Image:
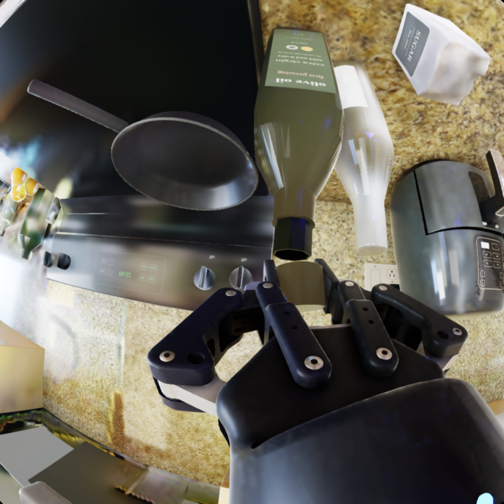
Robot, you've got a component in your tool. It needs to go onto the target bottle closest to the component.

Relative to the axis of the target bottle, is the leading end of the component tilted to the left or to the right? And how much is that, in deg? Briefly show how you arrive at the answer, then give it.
Leading end at (297, 269)
20 mm back along its center line: (299, 300)
If it were straight, that would be at (295, 300)
The difference has a component of 4.2 px to the right
At about 1.62 px/mm, that's 4.2 / 1.62 = 2.6 mm
Its back end leans asin(2.6 / 20) = 7° that way, so its leading end points to the left
So: 7 deg left

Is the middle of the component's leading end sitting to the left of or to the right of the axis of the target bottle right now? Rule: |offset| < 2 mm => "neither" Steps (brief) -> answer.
Leading end at (297, 269), target bottle at (291, 255)
Gap along the axis ≈ 10.7 mm
Pushed straight on, it lands at (298, 253)
Its miss has a component of 6.9 px to the right
Scale that way ≈ 1.51 px/mm
Offset = 6.9 / 1.51 = 4.6 mm
So: right

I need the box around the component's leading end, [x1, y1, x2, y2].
[272, 260, 322, 276]

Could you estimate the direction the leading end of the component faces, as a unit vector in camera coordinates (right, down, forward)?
[-0.01, -0.93, 0.37]

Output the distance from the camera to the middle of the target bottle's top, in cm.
16.4 cm

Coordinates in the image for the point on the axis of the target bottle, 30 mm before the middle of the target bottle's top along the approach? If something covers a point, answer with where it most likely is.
(287, 299)

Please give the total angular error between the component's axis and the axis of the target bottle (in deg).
8
